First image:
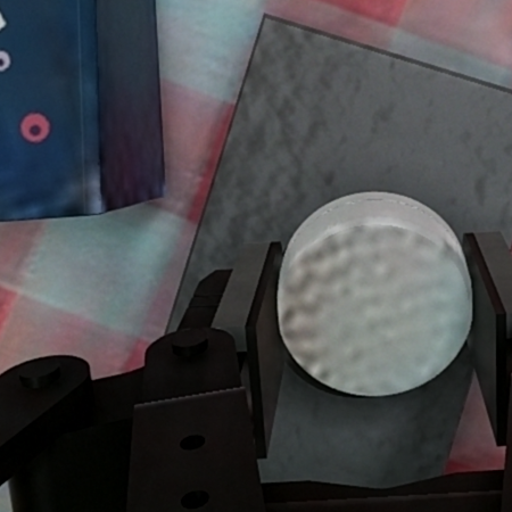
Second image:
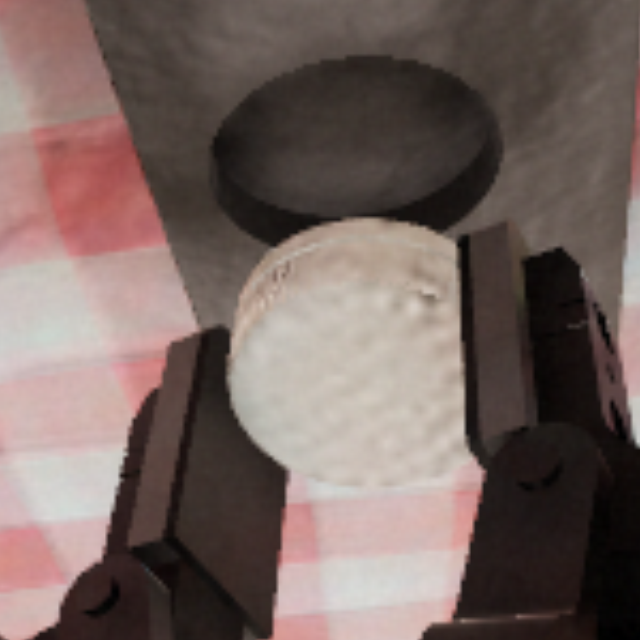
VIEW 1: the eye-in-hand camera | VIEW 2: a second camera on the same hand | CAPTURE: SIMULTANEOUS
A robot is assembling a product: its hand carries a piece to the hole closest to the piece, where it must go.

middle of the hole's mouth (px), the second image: (356, 165)
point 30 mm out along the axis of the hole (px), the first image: (353, 338)
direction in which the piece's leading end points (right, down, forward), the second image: [0.01, -0.66, 0.76]
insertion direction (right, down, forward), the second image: [-0.12, -0.82, 0.57]
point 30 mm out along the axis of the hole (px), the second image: (378, 347)
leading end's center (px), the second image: (372, 328)

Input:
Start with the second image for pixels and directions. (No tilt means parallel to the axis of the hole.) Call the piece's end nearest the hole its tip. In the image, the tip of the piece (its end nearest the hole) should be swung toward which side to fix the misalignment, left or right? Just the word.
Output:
left

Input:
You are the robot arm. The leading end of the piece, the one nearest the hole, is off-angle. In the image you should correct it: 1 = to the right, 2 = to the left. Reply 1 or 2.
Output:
2
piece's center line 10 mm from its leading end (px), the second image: (369, 379)

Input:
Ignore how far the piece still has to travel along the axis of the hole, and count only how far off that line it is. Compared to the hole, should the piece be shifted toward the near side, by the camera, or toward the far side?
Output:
Toward the near side, 10 mm.

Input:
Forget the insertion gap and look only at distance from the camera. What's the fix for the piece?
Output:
Move it toward the camera.

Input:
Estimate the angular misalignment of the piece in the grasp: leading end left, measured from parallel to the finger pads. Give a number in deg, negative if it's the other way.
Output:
0
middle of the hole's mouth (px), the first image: (358, 305)
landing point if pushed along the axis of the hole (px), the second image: (358, 211)
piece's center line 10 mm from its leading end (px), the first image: (375, 303)
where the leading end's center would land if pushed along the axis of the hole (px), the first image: (375, 263)
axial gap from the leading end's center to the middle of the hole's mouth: 20 mm
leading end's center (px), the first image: (374, 278)

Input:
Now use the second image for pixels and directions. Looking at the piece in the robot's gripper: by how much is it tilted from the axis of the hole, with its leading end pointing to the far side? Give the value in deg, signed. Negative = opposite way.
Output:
15

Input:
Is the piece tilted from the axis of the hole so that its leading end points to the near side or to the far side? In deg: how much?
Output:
far side, 15°

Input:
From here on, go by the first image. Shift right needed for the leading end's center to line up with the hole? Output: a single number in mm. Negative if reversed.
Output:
-4

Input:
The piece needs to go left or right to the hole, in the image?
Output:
Left
